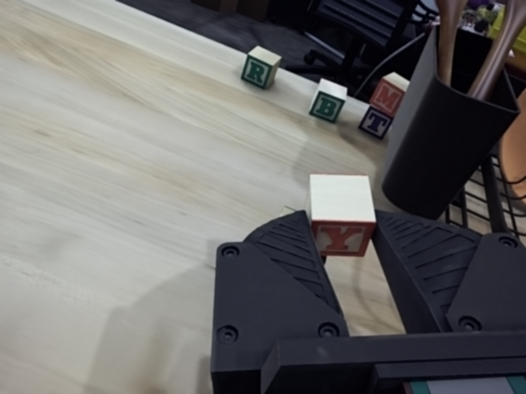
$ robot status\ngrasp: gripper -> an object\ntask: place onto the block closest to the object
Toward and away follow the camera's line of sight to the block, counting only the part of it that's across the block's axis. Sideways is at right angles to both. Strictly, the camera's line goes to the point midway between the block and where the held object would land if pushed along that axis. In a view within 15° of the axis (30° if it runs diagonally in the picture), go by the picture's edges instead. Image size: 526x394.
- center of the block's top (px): (304, 232)
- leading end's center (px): (333, 232)
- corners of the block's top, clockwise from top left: (284, 205), (332, 224), (326, 263), (272, 242)
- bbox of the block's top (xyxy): [272, 205, 332, 263]
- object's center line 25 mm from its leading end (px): (340, 201)
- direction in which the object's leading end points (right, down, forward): [0.00, 0.65, 0.76]
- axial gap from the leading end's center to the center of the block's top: 7.1 mm
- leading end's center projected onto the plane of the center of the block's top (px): (327, 240)

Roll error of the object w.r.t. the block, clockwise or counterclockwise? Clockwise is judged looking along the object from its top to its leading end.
counterclockwise

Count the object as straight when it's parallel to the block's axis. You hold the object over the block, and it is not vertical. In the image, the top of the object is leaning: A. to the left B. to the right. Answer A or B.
A

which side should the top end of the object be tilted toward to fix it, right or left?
right

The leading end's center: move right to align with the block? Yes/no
no

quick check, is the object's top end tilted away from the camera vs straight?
no

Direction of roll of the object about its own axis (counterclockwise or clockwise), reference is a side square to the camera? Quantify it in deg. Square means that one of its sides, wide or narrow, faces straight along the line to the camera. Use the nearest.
counterclockwise, 14 degrees

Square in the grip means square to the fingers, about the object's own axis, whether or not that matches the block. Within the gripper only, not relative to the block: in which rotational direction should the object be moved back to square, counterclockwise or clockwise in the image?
Counterclockwise

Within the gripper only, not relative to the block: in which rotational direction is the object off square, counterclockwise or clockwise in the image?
Clockwise
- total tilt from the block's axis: 18 degrees
